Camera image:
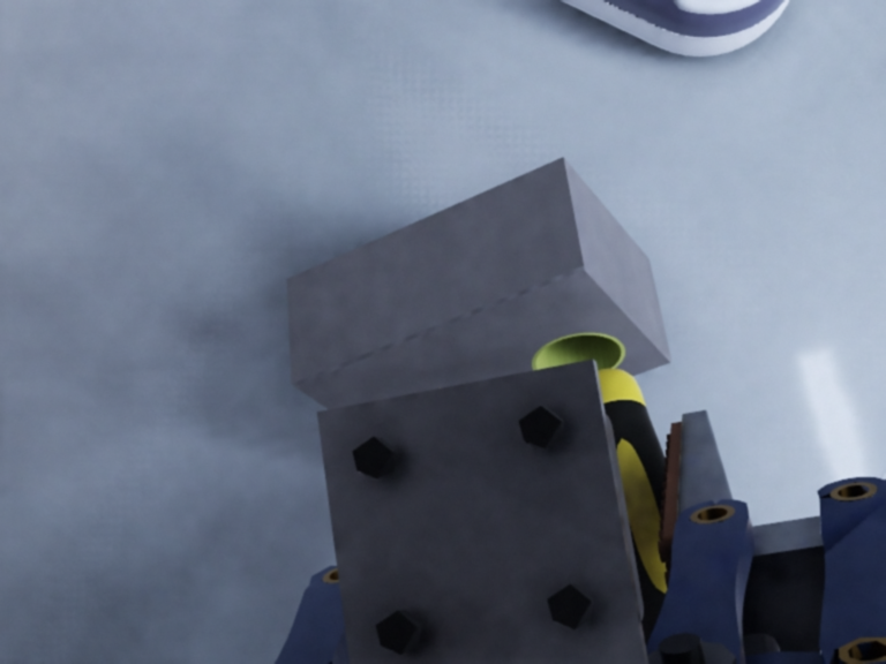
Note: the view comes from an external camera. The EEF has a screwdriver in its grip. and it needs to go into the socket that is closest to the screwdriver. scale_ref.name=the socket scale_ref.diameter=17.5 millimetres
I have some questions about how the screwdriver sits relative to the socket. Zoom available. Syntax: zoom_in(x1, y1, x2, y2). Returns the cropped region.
zoom_in(410, 244, 830, 664)
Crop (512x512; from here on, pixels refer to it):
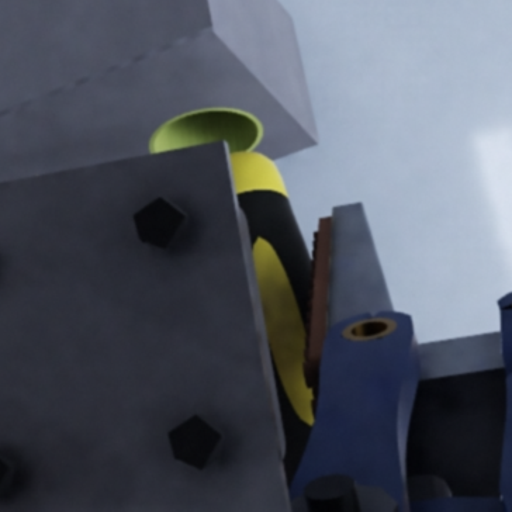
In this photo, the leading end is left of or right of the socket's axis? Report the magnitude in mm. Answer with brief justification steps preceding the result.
Leading end at (234, 163), socket at (206, 139)
Gap along the axis ≈ 9.1 mm
Pushed straight in, it lands at (225, 116)
Its miss has a component of 22.9 px right
Scale that way ≈ 6.07 px/mm
Offset = 22.9 / 6.07 = 3.8 mm
Answer: 3.8 mm right
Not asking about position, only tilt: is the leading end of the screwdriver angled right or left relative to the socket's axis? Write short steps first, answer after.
Leading end at (234, 163)
30 mm back along its center line: (279, 329)
If it were straight, that would be at (265, 333)
The difference has a component of 14.3 px right
At about 6.66 px/mm, that's 14.3 / 6.66 = 2.1 mm
Its back end leans asin(2.1 / 30) = 4° that way, so its leading end points left
Answer: Left
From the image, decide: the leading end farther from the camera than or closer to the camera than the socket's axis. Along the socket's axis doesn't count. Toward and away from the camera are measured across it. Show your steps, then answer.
Leading end at (234, 163), socket at (206, 139)
Gap along the axis ≈ 9.1 mm
Pushed straight in, it lands at (225, 116)
Its miss has a component of 18.7 px closer to the camera
Scale that way ≈ 3.11 px/mm
Offset = 18.7 / 3.11 = 6.0 mm
Answer: Closer
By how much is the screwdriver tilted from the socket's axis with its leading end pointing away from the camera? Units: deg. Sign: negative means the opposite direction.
1
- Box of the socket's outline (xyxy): [154, 110, 258, 166]
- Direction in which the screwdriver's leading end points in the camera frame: [-0.16, -0.81, 0.56]
